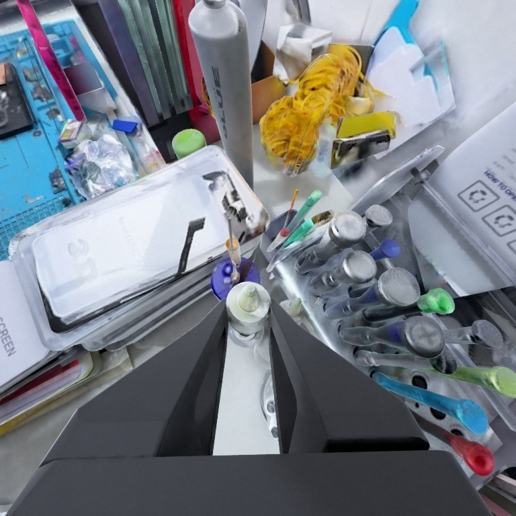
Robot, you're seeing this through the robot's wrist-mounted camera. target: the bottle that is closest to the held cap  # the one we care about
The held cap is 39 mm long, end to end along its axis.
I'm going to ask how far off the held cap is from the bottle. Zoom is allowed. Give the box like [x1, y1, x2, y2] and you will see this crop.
[210, 260, 310, 360]
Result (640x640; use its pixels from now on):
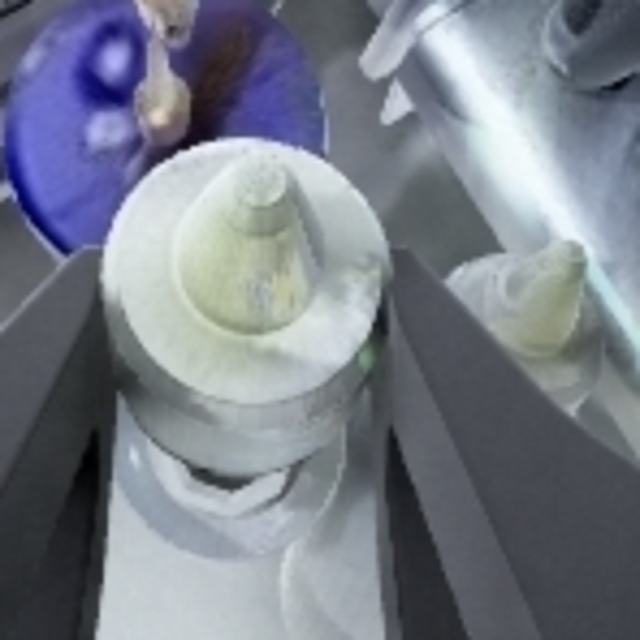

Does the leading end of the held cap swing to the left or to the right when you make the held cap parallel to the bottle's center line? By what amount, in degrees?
right, 1 degree

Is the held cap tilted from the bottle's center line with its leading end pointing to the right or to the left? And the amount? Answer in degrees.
left, 1 degree

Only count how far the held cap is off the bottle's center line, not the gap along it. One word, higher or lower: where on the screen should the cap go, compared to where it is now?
lower

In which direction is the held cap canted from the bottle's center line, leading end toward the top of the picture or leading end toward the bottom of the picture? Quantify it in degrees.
down, 15 degrees
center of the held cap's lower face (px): (239, 346)
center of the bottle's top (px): (226, 440)
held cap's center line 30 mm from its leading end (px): (245, 223)
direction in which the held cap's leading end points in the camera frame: [-0.06, 0.51, 0.86]

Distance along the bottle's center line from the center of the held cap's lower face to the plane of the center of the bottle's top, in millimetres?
Can't tell exactly when looking along the axis: about 41 to 59 mm. A side view would help.
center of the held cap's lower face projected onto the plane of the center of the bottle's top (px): (244, 355)
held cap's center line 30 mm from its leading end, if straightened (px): (234, 336)
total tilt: 15 degrees
